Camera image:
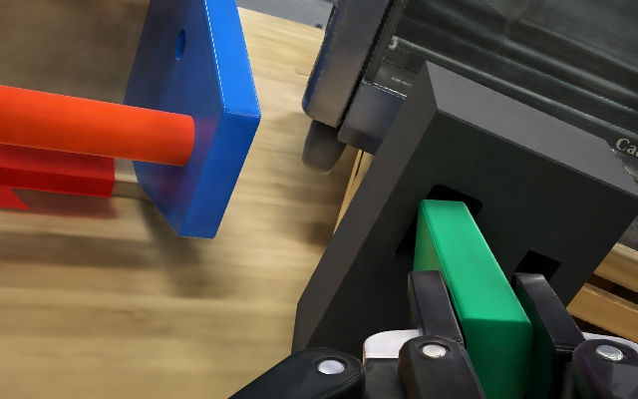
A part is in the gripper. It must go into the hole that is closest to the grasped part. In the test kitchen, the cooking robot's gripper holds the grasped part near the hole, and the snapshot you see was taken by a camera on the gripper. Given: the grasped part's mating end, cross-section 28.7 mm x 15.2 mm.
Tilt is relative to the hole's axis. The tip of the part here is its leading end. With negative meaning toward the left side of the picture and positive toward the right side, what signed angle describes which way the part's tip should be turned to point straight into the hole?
+3°

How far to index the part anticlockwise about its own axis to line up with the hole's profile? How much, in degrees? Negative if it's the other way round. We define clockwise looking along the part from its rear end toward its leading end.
-21

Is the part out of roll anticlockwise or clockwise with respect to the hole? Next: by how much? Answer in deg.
anticlockwise, 21°

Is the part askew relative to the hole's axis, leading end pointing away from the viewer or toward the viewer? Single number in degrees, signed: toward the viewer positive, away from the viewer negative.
-13

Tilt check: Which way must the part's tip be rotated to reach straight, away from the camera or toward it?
The tip must be rotated 13° toward the camera.

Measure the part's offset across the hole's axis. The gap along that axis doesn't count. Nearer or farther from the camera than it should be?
farther

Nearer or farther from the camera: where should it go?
nearer
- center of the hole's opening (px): (437,230)
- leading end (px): (438,242)
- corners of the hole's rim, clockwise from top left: (435,181), (485,202), (438,275), (391,256)
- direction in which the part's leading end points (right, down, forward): [0.05, -0.27, 0.96]
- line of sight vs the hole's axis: 32°
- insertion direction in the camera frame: [0.05, -0.49, 0.87]
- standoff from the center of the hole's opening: 3.6 mm
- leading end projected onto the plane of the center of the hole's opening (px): (437,236)
